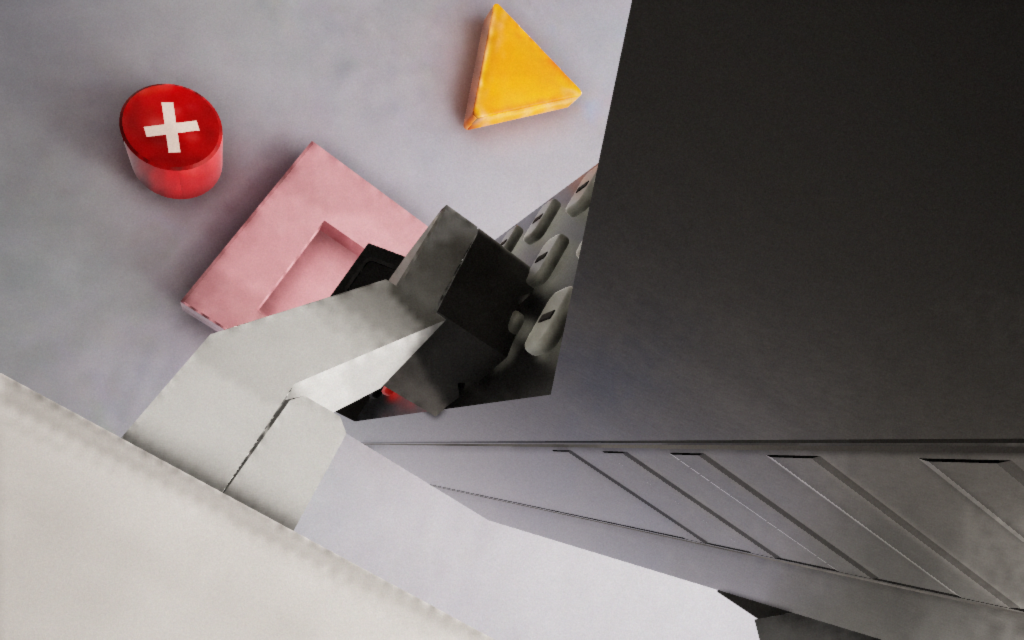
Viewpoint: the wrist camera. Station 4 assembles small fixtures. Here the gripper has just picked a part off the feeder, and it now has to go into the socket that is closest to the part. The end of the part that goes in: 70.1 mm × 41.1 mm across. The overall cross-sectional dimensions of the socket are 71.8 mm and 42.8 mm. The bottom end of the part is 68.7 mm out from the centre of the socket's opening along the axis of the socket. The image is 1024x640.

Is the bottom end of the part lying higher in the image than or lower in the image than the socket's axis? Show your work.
Leading end at (423, 392), socket at (372, 318)
Gap along the axis ≈ 68.7 mm
Pushed straight in, it lands at (371, 402)
Its miss has a component of 84.0 px down in the image
Scale that way ≈ 2.62 px/mm
Offset = 84.0 / 2.62 = 32.1 mm
Answer: Lower

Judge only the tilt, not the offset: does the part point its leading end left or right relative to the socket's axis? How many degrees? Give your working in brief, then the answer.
Leading end at (423, 392)
50 mm back along its center line: (488, 375)
If it were straight, that would be at (491, 378)
The difference has a component of 3.7 px left
At about 4.44 px/mm, that's 3.7 / 4.44 = 0.8 mm
Its back end leans asin(0.8 / 50) = 1° that way, so its leading end points right
Answer: Right, 1°

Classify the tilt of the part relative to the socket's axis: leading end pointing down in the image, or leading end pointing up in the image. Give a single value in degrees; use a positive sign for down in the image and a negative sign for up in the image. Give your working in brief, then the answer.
Leading end at (423, 392)
50 mm back along its center line: (488, 375)
If it were straight, that would be at (491, 378)
The difference has a component of 3.2 px up in the image
At about 4.79 px/mm, that's 3.2 / 4.79 = 0.7 mm
Its back end leans asin(0.7 / 50) = 1° that way, so its leading end points down in the image
Answer: 1

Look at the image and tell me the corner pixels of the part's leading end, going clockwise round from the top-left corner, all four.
(359, 262), (553, 396), (488, 520), (269, 387)

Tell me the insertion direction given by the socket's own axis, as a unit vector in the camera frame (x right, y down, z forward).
[-0.41, 0.16, 0.90]

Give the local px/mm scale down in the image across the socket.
2.6
